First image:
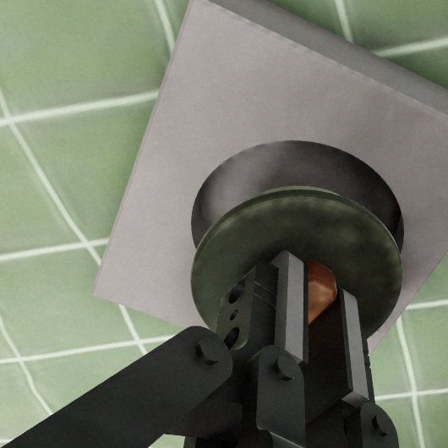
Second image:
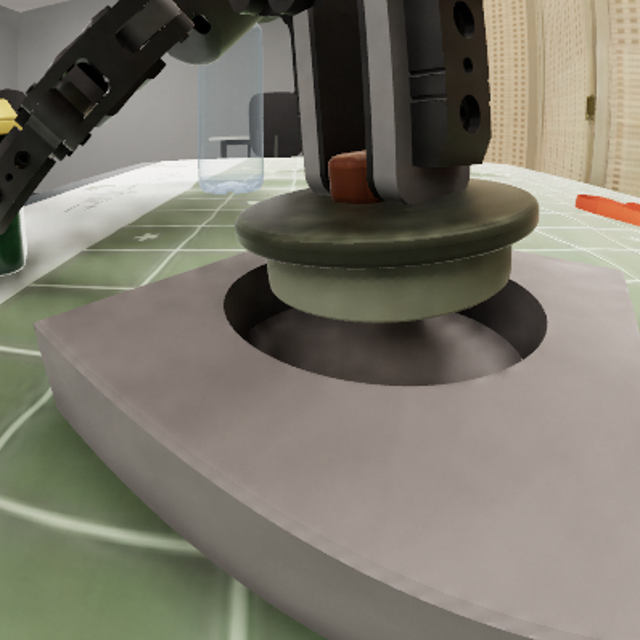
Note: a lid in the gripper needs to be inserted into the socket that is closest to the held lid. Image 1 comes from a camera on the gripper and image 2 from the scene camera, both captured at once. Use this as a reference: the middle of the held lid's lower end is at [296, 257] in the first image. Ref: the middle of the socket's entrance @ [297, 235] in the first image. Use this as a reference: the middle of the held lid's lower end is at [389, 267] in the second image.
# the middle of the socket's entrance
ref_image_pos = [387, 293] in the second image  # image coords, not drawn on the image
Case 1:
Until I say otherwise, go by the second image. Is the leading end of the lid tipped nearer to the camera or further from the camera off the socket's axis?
Further
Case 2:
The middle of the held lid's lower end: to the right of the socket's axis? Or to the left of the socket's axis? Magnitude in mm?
0.2 mm right
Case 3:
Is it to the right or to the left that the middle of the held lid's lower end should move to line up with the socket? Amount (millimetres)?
0.2 mm left
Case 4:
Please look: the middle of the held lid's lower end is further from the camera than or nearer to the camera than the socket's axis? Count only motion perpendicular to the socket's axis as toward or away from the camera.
Further
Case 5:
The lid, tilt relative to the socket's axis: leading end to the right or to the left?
Right
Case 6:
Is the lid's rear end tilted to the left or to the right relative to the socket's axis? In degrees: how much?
6.4° left
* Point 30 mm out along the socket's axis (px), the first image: [289, 303]
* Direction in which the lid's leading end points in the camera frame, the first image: [-0.09, -0.56, 0.83]
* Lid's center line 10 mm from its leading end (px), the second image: [387, 219]
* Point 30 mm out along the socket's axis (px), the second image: [394, 136]
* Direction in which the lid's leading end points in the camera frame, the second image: [0.12, 0.95, 0.28]
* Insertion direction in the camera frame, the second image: [0.00, 0.96, 0.28]
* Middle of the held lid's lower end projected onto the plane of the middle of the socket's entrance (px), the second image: [388, 284]
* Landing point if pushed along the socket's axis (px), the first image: [297, 250]
